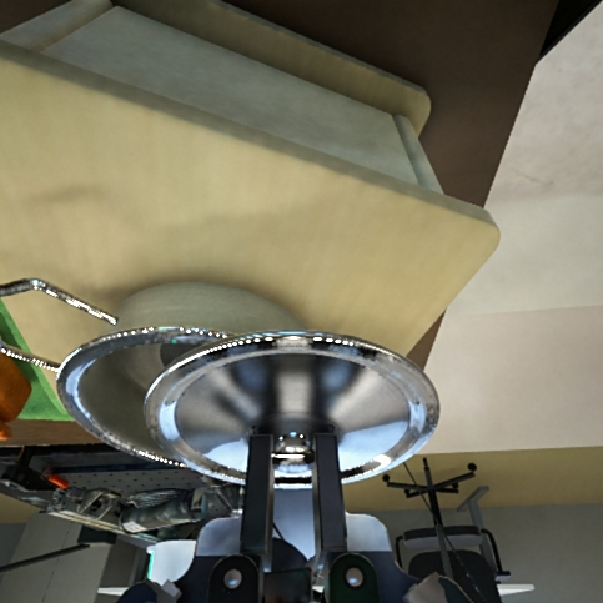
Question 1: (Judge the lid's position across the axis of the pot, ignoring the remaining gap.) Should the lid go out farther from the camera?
Yes
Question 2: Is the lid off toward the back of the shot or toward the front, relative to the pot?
Toward the front
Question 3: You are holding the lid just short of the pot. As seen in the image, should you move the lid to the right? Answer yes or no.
No
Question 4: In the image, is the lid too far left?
No
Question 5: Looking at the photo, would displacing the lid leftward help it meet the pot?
Yes
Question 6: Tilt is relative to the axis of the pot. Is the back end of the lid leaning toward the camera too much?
Yes
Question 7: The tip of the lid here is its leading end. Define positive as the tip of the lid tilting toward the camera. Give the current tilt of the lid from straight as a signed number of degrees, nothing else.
-2.3
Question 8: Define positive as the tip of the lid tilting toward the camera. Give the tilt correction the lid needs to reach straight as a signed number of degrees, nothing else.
2.3
